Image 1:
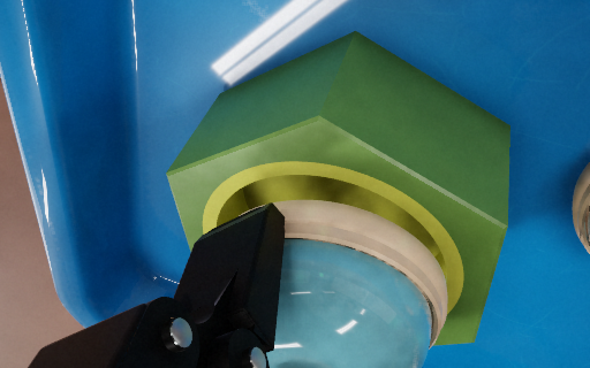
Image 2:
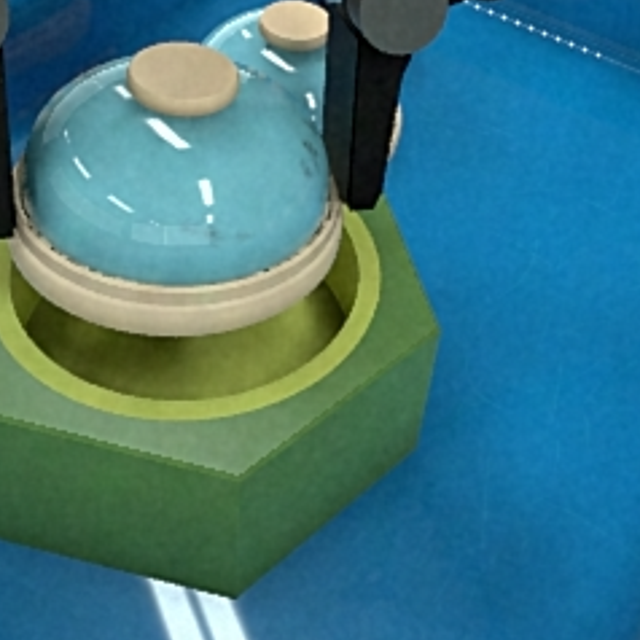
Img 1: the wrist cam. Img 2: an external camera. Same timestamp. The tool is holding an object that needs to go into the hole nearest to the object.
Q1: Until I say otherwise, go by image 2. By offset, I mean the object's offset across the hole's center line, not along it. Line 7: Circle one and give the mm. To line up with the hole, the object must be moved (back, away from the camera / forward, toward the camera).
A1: Forward, toward the camera, 4 mm
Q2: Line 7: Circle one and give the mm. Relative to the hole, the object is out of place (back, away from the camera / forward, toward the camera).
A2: Back, away from the camera, 4 mm
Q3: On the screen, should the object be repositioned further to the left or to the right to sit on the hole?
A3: It should be repositioned further to the right.
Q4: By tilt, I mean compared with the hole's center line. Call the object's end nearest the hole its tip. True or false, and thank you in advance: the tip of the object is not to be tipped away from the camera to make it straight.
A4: False
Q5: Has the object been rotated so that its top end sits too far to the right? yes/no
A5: yes
